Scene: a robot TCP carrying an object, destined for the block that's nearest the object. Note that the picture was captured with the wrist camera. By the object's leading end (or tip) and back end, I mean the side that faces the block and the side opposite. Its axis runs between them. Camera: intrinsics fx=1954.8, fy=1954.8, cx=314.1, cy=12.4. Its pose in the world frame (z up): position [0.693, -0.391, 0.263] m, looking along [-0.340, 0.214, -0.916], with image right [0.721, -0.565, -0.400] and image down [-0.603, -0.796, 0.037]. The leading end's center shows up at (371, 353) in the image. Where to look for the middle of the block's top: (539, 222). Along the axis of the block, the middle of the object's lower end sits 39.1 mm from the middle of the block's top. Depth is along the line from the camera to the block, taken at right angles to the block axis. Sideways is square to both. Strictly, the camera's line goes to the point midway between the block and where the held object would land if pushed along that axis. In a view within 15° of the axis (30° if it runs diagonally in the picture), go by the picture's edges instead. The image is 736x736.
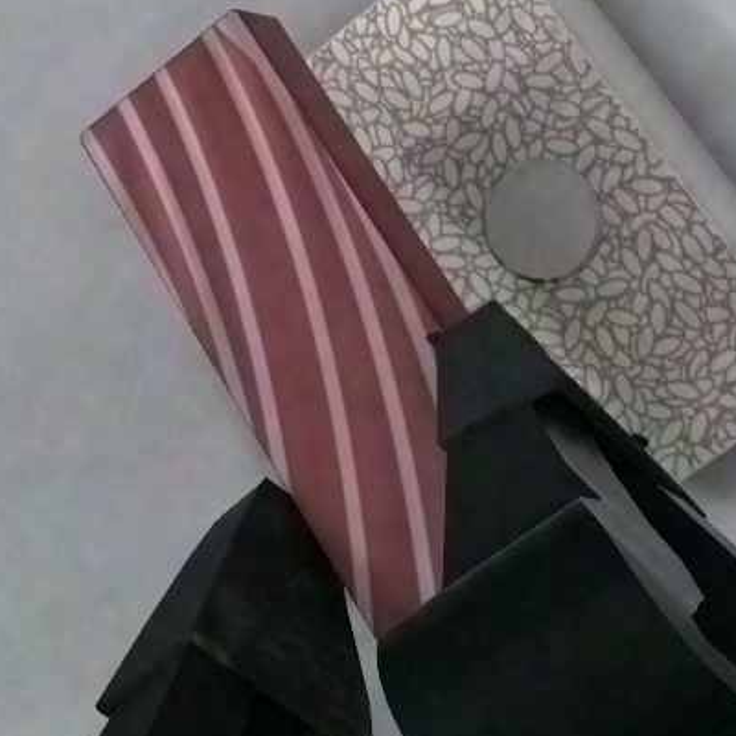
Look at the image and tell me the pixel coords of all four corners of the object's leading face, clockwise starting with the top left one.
(120, 139), (272, 8), (665, 606), (478, 732)

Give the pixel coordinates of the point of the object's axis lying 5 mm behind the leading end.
(350, 356)

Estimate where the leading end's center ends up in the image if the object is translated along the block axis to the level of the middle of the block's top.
(486, 292)

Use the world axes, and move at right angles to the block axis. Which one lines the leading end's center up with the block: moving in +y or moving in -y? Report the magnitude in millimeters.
+y, 3.2 mm

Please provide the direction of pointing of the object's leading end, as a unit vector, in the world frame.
[-0.04, -0.15, -0.99]

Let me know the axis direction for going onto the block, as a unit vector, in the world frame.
[0.00, 0.00, -1.00]

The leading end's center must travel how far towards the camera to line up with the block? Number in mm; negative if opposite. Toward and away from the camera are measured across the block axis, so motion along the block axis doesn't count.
10.5

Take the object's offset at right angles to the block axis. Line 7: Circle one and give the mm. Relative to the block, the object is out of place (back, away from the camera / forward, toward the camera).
Back, away from the camera, 10.5 mm

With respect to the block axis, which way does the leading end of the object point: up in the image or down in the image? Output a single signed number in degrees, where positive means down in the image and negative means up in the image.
8.7

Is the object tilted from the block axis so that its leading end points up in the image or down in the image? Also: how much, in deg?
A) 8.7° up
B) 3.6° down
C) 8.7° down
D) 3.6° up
C
